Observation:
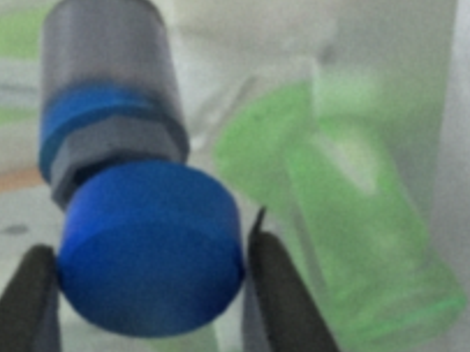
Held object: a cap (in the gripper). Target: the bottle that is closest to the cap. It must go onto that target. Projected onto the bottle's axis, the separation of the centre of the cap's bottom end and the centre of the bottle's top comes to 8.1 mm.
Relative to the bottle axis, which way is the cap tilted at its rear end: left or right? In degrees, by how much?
8.2° left

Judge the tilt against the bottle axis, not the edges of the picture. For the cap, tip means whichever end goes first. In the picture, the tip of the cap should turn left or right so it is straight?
left

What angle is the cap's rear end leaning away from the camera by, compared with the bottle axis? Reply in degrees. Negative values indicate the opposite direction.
-8.4

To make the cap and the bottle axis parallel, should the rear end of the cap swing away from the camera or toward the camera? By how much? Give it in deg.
8.4° away

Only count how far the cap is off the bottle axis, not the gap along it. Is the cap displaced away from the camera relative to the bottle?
No

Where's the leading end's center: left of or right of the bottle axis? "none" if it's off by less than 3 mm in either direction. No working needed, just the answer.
Right

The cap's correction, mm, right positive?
-4.5 mm

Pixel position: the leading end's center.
(153, 226)

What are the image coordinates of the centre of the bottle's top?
(119, 191)

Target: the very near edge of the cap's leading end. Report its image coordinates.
(148, 160)

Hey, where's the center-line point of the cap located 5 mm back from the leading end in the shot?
(152, 254)

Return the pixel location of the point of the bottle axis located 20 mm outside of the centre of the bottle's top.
(131, 314)

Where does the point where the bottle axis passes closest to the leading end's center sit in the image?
(123, 237)

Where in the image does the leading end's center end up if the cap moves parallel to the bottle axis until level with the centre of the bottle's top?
(146, 181)

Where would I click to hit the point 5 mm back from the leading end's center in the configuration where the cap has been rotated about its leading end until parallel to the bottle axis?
(157, 256)
